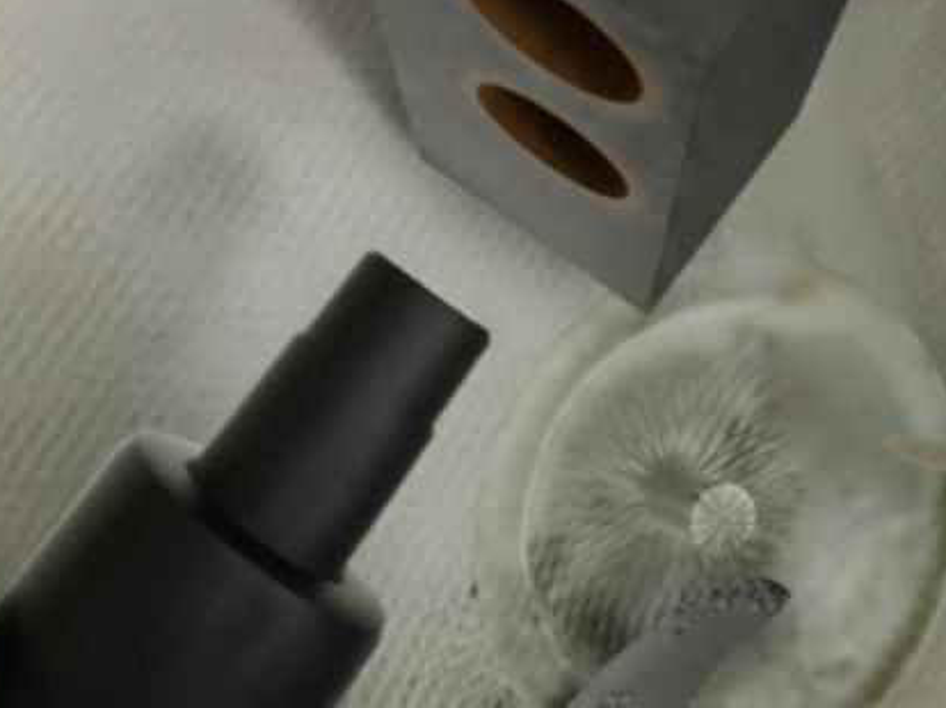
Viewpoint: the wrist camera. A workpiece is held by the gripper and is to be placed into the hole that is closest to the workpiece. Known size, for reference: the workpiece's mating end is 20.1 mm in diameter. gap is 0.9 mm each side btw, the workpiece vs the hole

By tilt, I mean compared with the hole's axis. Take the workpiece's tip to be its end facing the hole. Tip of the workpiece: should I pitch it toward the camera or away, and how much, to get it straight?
Away, 9°
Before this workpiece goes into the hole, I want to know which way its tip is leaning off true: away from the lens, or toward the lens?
Toward the lens
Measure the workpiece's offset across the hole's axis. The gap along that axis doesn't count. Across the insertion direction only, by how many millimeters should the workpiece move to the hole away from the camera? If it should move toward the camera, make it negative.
+8.4 mm
